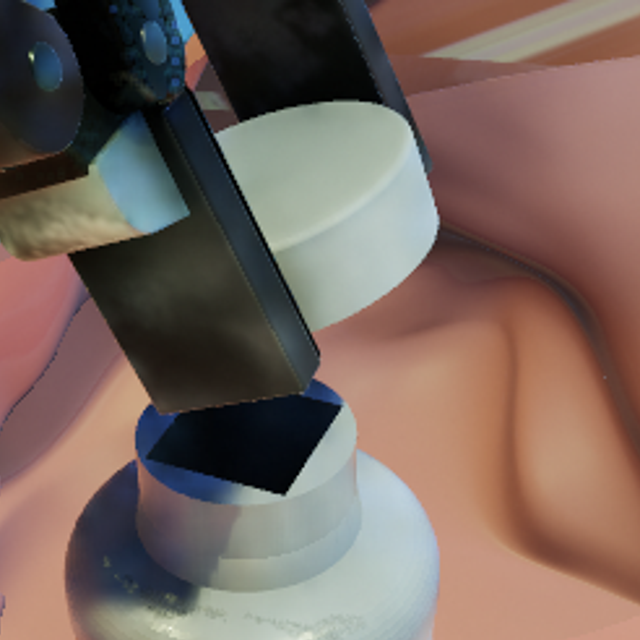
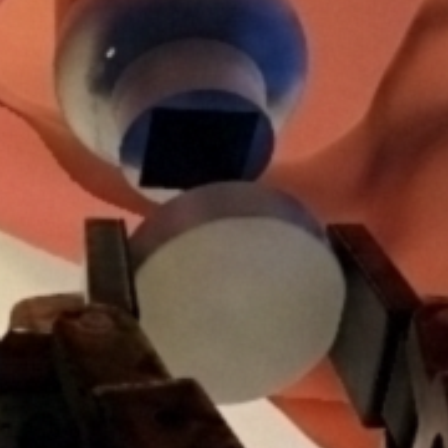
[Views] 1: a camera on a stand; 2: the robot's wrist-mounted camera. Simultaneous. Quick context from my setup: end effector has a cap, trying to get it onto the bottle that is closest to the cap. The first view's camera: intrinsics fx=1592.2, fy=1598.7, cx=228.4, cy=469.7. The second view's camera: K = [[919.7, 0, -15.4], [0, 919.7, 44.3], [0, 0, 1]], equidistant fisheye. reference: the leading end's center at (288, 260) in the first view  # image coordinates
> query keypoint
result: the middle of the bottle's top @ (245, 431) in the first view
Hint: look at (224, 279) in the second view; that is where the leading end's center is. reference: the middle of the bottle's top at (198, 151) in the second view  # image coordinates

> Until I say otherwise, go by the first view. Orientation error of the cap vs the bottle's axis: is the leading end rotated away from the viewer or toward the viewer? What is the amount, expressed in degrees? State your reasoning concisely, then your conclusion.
If it were straight, the cap would be seen about 58° from end-on
It's seen about 64° from end-on
Its back end leans 64 - 58 = 6° away from the viewer, so its leading end points toward the viewer
So: 6° toward

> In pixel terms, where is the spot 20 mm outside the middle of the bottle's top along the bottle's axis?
(240, 311)

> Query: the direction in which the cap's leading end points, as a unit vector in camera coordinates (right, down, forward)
[0.34, 0.77, 0.54]

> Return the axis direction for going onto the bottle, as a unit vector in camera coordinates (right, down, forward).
[0.04, 0.77, 0.64]

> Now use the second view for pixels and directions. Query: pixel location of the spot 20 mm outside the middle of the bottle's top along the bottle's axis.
(212, 225)

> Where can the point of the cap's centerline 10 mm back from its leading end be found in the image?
(233, 310)

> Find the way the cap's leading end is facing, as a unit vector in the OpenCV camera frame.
[0.08, -0.30, 0.95]

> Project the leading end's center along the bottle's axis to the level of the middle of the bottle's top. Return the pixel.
(204, 174)

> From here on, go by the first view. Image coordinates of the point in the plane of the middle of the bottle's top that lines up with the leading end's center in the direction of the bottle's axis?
(292, 431)
